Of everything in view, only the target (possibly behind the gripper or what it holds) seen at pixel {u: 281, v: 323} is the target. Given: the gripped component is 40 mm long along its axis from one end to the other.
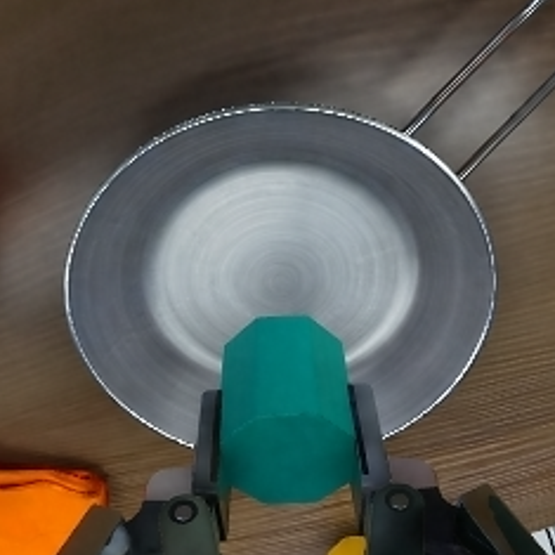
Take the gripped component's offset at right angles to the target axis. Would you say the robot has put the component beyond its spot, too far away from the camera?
Yes
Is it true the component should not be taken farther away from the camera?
Yes
